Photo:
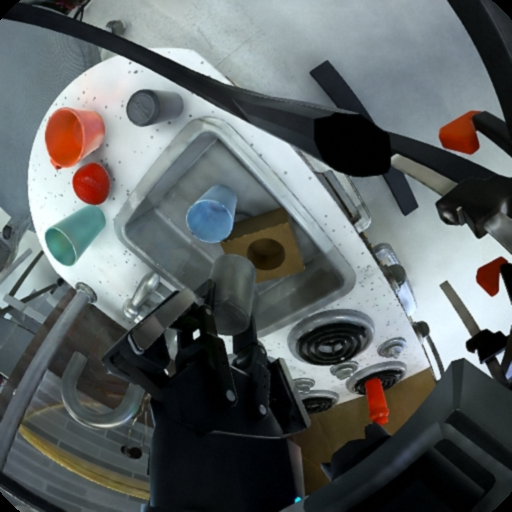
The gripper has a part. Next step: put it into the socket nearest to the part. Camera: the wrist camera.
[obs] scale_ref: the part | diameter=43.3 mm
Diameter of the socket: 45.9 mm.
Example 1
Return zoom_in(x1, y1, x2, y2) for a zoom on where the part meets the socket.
zoom_in(110, 160, 310, 360)
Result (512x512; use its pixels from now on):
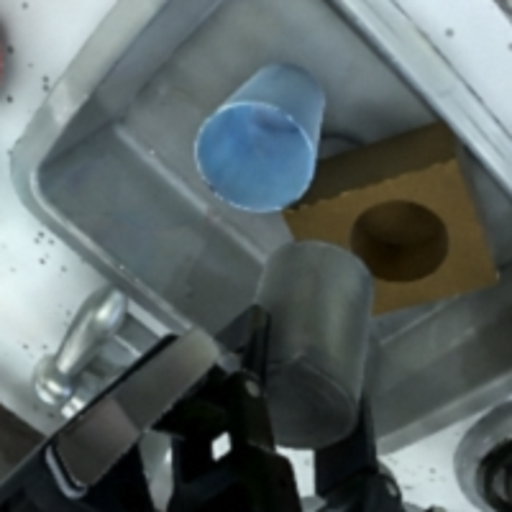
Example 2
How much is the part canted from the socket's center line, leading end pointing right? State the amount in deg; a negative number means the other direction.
0.1
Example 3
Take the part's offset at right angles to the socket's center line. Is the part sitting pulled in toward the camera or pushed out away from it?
Pulled in toward the camera, 11.4 mm.
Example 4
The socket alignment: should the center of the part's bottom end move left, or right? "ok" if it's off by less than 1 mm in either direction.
right
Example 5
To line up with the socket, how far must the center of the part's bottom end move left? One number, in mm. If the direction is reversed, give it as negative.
-30.8
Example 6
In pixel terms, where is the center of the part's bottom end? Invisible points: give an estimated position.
[317, 286]
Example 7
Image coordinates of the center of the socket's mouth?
[399, 243]
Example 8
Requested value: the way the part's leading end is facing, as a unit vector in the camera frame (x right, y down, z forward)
[0.08, -0.58, 0.81]
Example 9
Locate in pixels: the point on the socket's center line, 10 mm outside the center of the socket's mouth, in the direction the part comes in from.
[398, 256]
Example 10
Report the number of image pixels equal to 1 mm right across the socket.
2.2
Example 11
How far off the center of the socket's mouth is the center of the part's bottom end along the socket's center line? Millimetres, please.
52.5 mm
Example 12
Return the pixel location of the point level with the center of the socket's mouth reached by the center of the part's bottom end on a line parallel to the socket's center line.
[334, 212]
